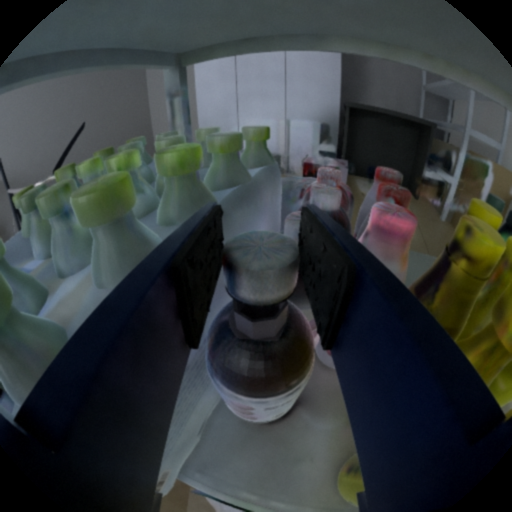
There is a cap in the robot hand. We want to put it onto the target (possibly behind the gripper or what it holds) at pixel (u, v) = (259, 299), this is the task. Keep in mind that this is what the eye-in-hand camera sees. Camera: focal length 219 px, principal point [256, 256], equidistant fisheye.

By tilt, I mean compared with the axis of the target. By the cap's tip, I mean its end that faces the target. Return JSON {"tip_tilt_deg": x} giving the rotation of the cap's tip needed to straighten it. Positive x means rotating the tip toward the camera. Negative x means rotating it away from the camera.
{"tip_tilt_deg": -5}
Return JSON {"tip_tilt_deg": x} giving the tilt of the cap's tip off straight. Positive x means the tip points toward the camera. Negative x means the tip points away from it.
{"tip_tilt_deg": 5}
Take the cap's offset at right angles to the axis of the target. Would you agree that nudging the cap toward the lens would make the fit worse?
No
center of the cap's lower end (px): [260, 281]
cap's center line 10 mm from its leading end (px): [260, 262]
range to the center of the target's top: 10.2 cm
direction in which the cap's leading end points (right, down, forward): [0.01, 0.83, 0.55]
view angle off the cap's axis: 50 degrees
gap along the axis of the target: 8 mm
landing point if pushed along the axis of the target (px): [260, 293]
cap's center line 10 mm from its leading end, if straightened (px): [260, 264]
